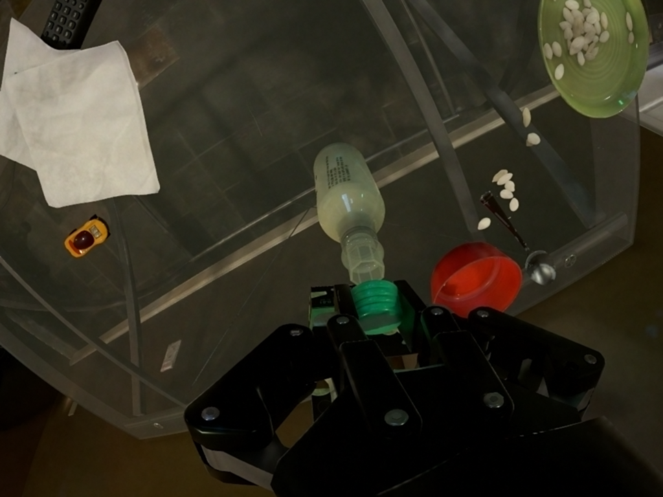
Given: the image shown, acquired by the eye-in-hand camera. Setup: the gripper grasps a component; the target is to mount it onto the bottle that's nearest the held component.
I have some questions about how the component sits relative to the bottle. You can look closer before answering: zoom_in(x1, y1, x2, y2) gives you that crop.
zoom_in(310, 240, 430, 360)
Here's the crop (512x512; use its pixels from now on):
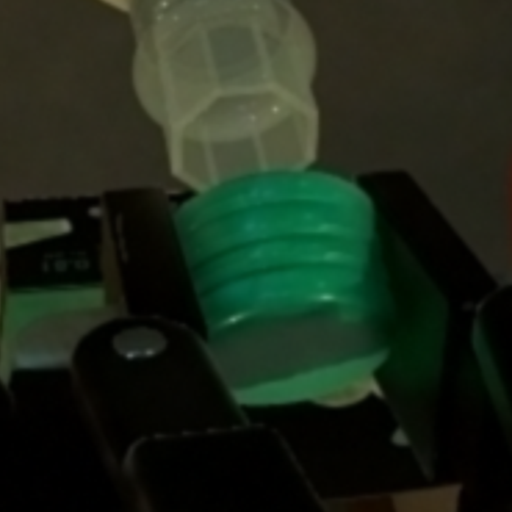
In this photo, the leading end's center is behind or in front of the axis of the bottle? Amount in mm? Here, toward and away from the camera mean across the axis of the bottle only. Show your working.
Leading end at [266, 228], bottle at [244, 143]
Gap along the axis ≈ 18.3 mm
Pushed straight on, it lands at [242, 129]
Its miss has a component of 14.9 px toward the viewer
Scale that way ≈ 5.92 px/mm
Offset = 14.9 / 5.92 = 2.5 mm
So: 2.5 mm in front
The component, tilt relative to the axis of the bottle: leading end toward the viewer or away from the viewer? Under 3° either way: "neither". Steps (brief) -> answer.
If it were straight, the component would be seen about 45° from end-on
It's seen about 59° from end-on
Its rear end leans 59 - 45 = 14° away from the viewer, so its leading end points toward the viewer
So: Toward
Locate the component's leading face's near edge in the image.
[250, 169]
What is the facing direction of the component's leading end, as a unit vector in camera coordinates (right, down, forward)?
[-0.08, -0.77, 0.64]
